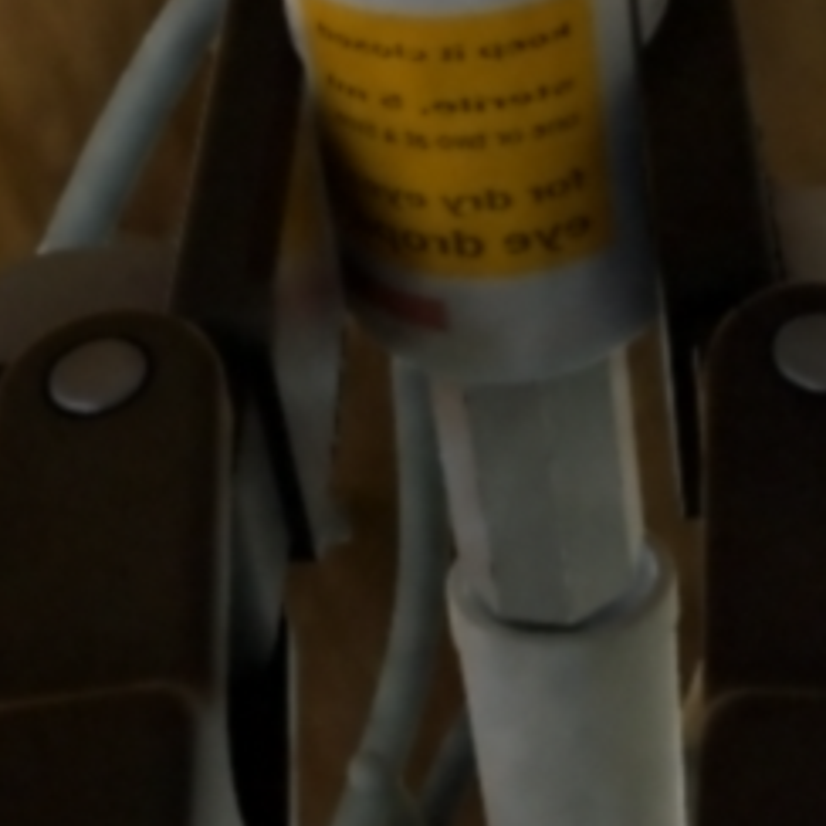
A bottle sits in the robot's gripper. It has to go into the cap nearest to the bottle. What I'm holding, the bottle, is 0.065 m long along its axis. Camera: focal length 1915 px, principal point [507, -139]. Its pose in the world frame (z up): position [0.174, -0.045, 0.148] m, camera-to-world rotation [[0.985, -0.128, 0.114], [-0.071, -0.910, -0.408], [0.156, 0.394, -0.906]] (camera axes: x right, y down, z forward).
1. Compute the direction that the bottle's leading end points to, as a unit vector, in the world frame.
[0.05, -1.00, -0.07]

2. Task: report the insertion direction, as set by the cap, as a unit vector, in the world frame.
[0.00, -0.98, 0.19]

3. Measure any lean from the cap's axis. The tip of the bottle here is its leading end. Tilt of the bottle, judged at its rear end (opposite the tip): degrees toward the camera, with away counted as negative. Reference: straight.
15°

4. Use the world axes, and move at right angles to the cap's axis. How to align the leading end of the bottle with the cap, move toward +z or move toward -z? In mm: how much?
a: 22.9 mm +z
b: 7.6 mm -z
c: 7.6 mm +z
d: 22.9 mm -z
b

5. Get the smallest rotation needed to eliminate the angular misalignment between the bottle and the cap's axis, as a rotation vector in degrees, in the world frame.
[-15, 0, -3]

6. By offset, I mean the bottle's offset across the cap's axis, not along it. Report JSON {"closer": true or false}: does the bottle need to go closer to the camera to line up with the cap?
{"closer": false}

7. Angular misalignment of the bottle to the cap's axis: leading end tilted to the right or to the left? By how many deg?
right, 1°
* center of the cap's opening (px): [560, 573]
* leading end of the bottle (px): [552, 549]
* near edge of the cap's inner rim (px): [566, 633]
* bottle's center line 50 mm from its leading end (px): [483, 29]
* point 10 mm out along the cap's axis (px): [549, 468]

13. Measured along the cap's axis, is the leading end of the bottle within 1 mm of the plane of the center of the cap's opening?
no
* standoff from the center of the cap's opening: 7.4 mm
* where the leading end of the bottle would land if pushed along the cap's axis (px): [561, 630]
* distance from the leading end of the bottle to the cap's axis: 7.8 mm
